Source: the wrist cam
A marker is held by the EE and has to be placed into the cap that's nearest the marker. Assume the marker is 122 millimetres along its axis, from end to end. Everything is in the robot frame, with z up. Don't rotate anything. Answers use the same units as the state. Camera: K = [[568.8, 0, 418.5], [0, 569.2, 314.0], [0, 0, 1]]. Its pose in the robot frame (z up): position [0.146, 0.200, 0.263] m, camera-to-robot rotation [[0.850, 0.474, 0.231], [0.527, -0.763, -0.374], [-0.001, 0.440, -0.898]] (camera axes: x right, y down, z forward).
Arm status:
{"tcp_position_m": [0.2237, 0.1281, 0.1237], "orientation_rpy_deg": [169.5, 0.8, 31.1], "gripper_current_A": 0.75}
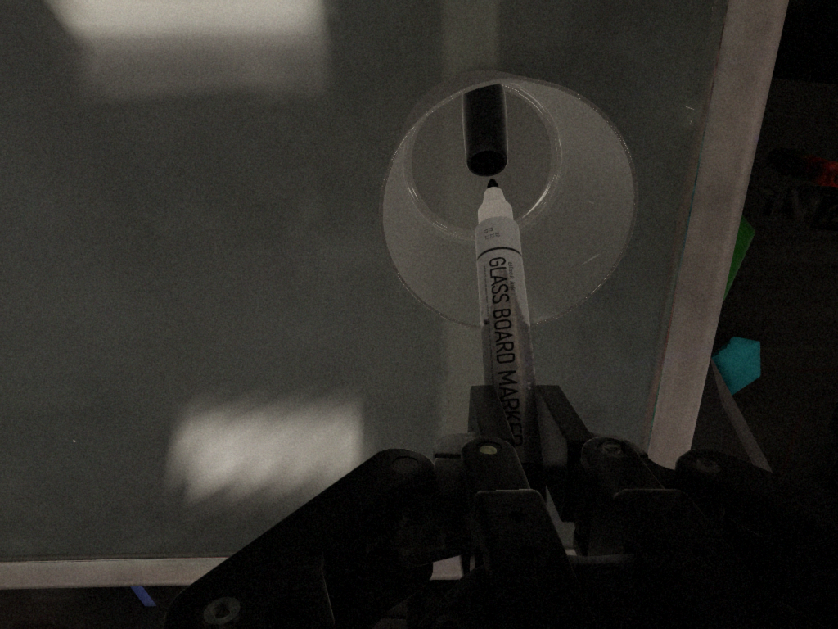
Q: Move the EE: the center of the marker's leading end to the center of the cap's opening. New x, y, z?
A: [0.2201, 0.1314, 0.1158]

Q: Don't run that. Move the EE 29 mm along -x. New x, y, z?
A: [0.1947, 0.1281, 0.1237]

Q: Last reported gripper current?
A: 0.75 A
